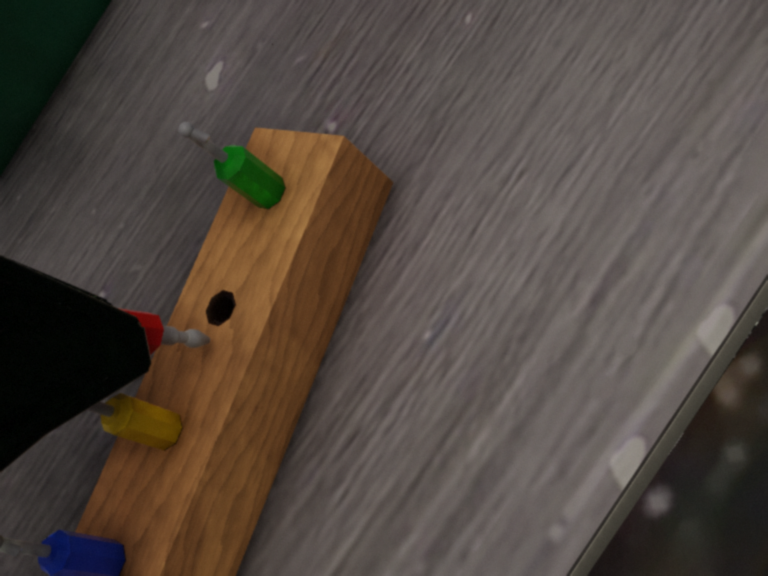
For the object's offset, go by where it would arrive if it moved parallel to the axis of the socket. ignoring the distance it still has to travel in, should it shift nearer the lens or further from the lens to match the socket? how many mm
further from the lens, 4.2 mm

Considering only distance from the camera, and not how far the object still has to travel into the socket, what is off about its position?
It is too close to the camera

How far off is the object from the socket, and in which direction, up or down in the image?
8.3 mm down

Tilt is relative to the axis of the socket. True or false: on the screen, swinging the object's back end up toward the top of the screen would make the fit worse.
False
